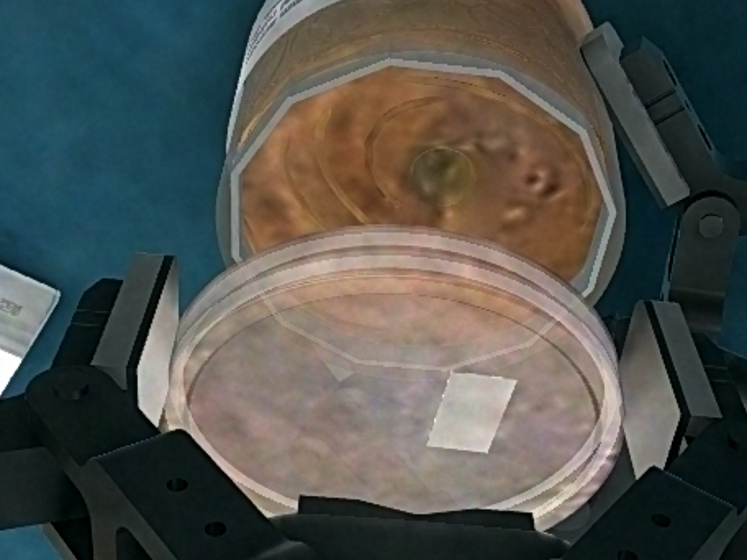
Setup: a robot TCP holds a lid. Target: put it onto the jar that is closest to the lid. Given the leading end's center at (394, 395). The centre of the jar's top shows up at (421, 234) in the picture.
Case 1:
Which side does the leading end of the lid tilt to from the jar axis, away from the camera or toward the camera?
toward

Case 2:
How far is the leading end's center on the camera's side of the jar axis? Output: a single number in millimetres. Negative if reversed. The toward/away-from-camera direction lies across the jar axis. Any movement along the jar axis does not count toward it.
-14.9

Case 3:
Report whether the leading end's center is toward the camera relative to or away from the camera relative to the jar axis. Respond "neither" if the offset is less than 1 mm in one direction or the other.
away
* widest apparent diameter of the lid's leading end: 451 px
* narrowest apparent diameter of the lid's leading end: 294 px
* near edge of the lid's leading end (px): (395, 224)
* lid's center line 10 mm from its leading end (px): (393, 435)
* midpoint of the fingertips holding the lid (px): (406, 309)
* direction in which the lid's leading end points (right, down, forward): [0.00, -0.76, 0.66]
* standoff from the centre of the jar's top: 31.5 mm
